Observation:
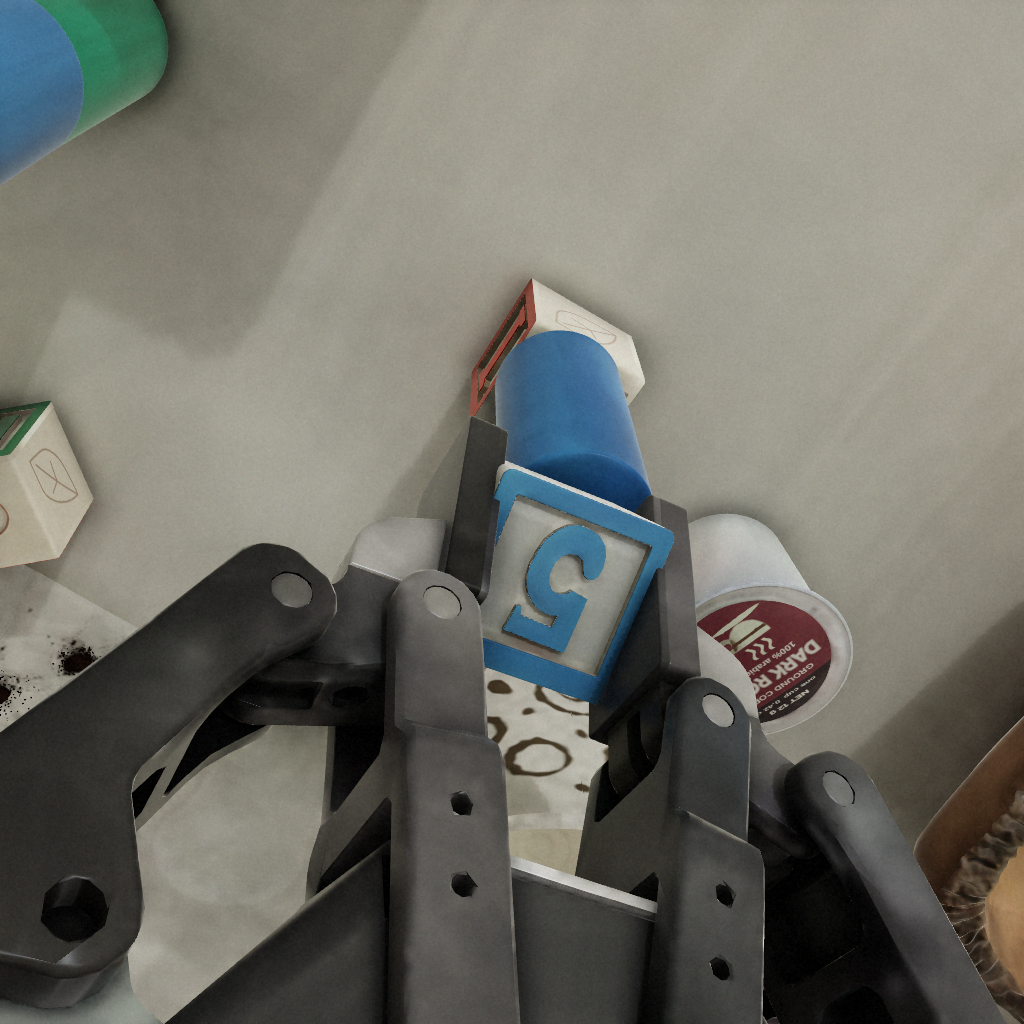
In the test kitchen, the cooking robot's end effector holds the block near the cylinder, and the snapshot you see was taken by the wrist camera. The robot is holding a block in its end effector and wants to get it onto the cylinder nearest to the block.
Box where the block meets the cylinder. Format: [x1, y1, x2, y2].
[200, 210, 750, 760]
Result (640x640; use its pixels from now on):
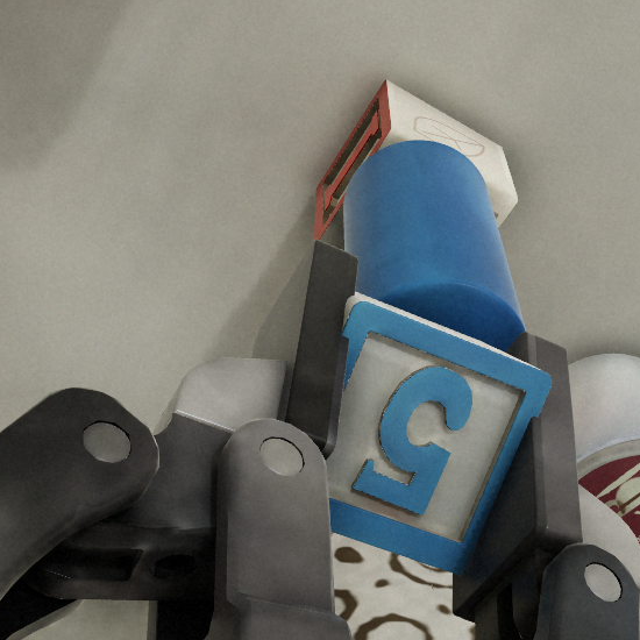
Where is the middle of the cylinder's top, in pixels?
(439, 362)
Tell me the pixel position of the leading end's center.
(367, 400)
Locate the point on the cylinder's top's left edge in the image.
(347, 370)
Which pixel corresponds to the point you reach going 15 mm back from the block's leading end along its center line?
(389, 422)
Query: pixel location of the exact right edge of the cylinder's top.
(532, 353)
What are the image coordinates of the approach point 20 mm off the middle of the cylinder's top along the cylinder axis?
(449, 433)
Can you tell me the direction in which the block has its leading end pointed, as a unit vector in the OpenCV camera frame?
[-0.20, -0.16, 0.97]
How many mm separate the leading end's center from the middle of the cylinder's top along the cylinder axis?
8.7 mm
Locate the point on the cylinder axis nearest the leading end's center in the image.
(443, 391)
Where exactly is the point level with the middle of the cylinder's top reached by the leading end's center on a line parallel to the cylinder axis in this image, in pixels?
(366, 370)
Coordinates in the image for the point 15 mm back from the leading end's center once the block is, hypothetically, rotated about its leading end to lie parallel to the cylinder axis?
(370, 457)
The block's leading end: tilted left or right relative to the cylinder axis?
Left
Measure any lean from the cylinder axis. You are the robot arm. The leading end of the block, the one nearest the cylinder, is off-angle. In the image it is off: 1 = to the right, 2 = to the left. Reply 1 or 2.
2
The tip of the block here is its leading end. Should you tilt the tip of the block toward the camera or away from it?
toward
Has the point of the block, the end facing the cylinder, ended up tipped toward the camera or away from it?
Away from it
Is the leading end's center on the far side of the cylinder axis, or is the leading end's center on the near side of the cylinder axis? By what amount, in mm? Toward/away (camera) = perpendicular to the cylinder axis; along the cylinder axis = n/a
0.4 mm to the far side
